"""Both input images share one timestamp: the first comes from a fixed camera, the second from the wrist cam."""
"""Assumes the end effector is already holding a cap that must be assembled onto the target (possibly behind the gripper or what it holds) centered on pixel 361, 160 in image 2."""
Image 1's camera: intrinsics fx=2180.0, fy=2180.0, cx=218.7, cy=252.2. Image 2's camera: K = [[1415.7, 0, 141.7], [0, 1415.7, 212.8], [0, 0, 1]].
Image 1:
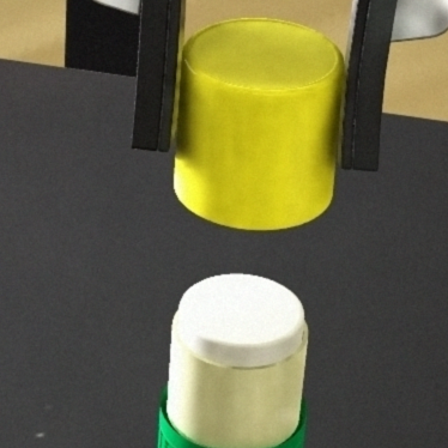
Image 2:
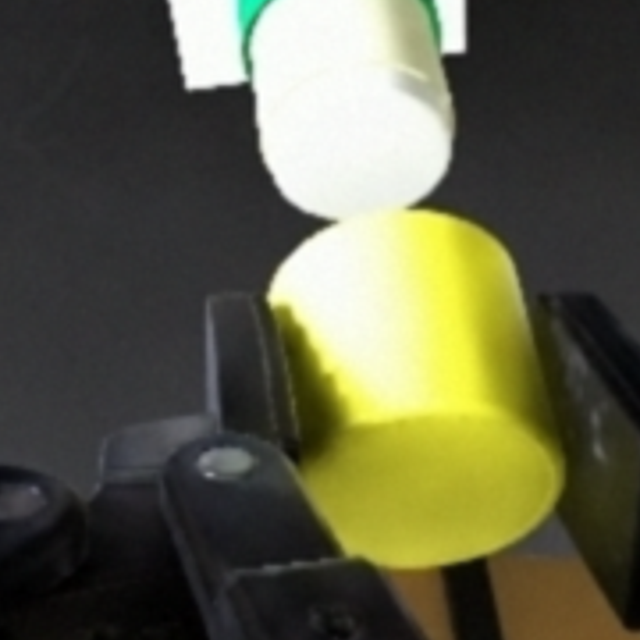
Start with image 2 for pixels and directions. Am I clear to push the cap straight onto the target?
No. Shift the cap 1.6 mm away from the viewer. Then push it straight on.
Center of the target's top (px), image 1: (242, 308)
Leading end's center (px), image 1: (253, 188)
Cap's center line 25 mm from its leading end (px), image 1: (262, 72)
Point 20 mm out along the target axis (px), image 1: (249, 223)
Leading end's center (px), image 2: (391, 299)
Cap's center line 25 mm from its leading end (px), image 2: (421, 464)
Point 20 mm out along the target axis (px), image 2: (381, 266)
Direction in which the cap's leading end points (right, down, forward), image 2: [0.00, -0.69, 0.73]
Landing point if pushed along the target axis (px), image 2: (364, 151)
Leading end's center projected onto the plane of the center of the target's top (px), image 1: (243, 303)
